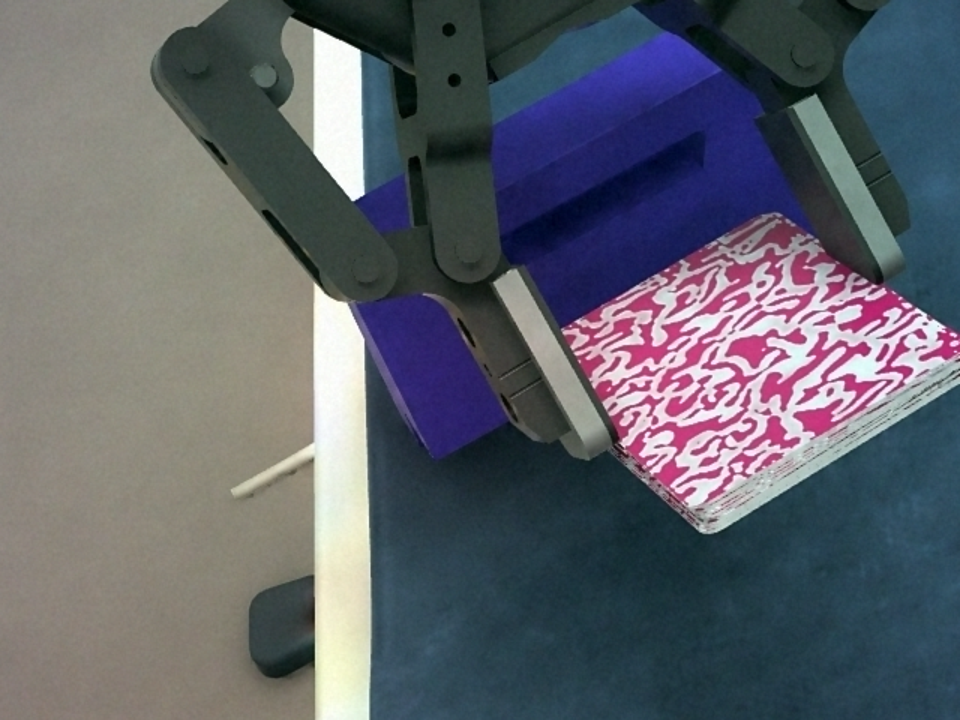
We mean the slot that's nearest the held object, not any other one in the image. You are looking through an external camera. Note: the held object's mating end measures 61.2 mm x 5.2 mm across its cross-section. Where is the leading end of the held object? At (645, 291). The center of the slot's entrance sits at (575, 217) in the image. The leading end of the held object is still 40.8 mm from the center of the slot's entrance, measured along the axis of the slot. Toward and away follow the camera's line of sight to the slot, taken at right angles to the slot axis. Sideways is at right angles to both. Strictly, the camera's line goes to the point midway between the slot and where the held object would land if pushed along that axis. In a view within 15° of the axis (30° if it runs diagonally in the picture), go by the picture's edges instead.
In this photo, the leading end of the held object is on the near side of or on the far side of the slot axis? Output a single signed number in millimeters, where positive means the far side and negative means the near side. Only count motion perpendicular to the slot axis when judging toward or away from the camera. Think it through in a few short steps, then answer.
Leading end at (645, 291), slot at (575, 217)
Gap along the axis ≈ 40.8 mm
Pushed straight in, it lands at (571, 199)
Its miss has a component of 16.2 px to the near side
Scale that way ≈ 3.83 px/mm
Offset = 16.2 / 3.83 = 4.2 mm
Answer: -4.2
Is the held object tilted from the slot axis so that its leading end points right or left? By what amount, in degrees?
left, 7 degrees
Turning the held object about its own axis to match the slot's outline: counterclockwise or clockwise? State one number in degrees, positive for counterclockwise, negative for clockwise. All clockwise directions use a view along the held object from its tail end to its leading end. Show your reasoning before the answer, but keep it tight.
Across its leading end, its midline runs from (527, 361) to (761, 221)
Matched to the slot, that would run from (528, 362) to (760, 221)
So it's rolled about 0°
Answer: 0
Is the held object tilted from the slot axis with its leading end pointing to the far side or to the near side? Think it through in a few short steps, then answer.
Leading end at (645, 291)
50 mm back along its center line: (750, 369)
If it were straight, that would be at (748, 419)
The difference has a component of 33.4 px to the near side
At about 4.09 px/mm, that's 33.4 / 4.09 = 8.2 mm
Its tail end leans asin(8.2 / 50) = 9° that way, so its leading end points to the far side
Answer: far side
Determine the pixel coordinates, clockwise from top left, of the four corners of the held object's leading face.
(522, 351), (756, 211), (765, 232), (532, 372)
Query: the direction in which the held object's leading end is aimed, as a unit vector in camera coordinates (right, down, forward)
[-0.34, -0.31, 0.89]
